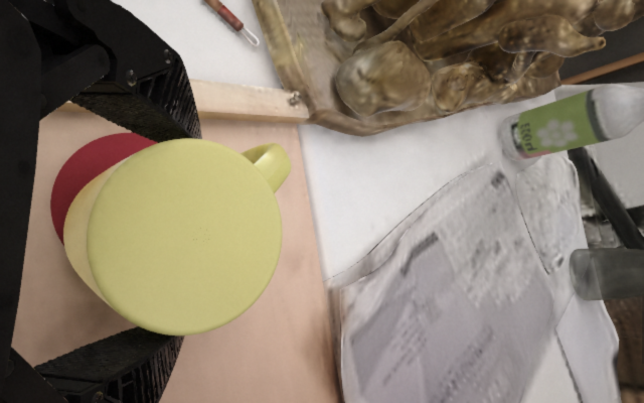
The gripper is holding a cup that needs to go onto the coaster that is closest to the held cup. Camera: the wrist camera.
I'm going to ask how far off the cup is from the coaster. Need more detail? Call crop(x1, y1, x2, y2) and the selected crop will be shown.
crop(0, 13, 390, 403)
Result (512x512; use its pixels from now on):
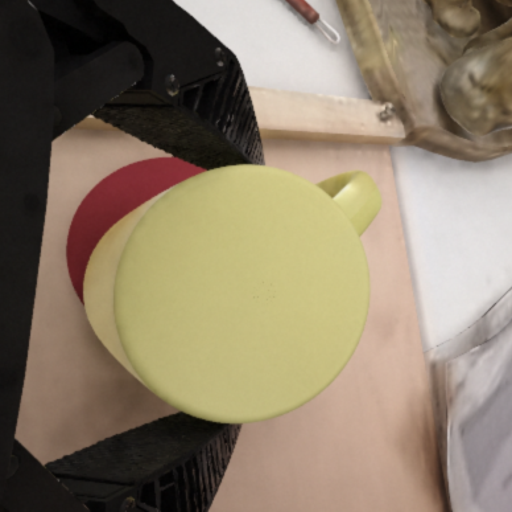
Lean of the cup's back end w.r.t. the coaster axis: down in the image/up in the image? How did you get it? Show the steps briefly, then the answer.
Leading end at (186, 286)
50 mm back along its center line: (219, 290)
If it were straight, that would be at (219, 274)
The difference has a component of 15.8 px down in the image
At about 2.65 px/mm, that's 15.8 / 2.65 = 6.0 mm
Its back end leans asin(6.0 / 50) = 7° that way, so its leading end points up in the image
Final answer: down
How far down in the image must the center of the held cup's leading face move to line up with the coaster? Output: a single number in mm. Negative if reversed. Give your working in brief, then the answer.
Leading end at (186, 286), coaster at (185, 252)
Gap along the axis ≈ 7.4 mm
Pushed straight on, it lands at (182, 287)
Its miss has a component of 35.8 px down in the image
Scale that way ≈ 2.13 px/mm
Offset = 35.8 / 2.13 = 16.8 mm
Final answer: -16.8
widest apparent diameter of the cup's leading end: 188 px
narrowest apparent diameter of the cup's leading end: 172 px
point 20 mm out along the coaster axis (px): (196, 245)
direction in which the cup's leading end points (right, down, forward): [-0.62, 0.03, 0.79]
